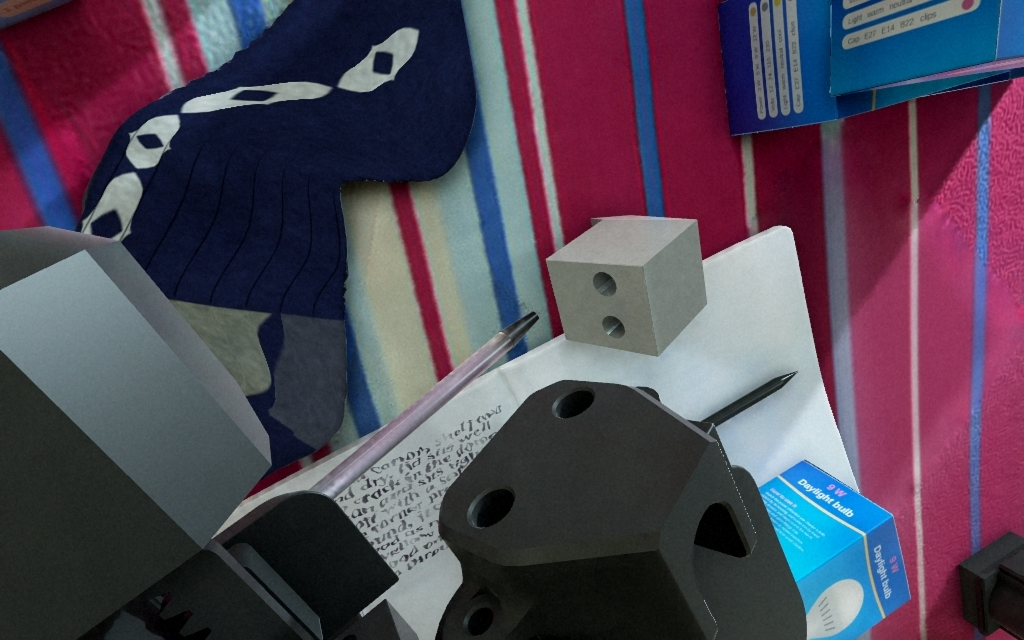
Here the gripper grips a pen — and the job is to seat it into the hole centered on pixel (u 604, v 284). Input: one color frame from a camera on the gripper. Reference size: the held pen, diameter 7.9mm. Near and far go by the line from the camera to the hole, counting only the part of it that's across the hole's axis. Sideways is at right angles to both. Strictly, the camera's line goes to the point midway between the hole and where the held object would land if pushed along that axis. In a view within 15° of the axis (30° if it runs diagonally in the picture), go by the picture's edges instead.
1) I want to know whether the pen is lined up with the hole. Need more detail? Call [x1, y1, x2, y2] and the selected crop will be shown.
[420, 190, 640, 410]
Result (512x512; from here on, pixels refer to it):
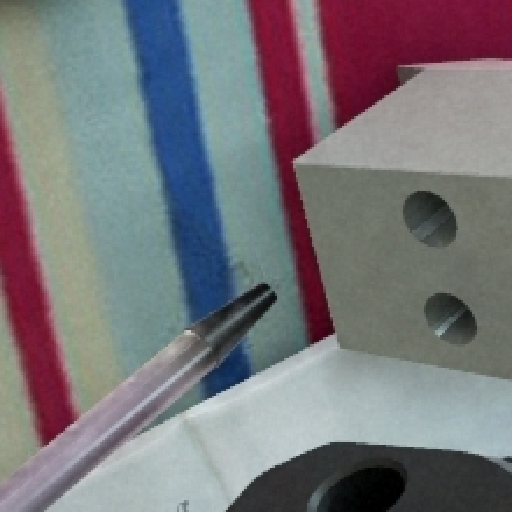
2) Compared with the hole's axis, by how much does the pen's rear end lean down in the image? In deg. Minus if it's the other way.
1.6
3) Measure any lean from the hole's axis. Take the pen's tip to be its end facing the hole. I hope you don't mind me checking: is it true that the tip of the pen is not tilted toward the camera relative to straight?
No
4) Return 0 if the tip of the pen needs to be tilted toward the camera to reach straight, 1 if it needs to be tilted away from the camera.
1
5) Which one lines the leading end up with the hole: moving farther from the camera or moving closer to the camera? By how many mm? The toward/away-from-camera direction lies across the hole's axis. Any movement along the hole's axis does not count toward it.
closer, 2 mm
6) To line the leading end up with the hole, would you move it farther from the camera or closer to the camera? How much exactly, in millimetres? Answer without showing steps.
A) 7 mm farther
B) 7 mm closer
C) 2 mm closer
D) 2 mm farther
C
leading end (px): x=272, y=288
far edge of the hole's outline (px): x=411, y=233
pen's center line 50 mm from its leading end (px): x=44, y=479
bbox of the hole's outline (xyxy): [403, 190, 457, 248]
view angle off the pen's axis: 62.5°
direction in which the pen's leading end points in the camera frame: [0.70, -0.57, 0.42]
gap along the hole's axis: 37 mm
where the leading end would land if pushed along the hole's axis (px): x=395, y=192
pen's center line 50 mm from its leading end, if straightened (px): x=56, y=456
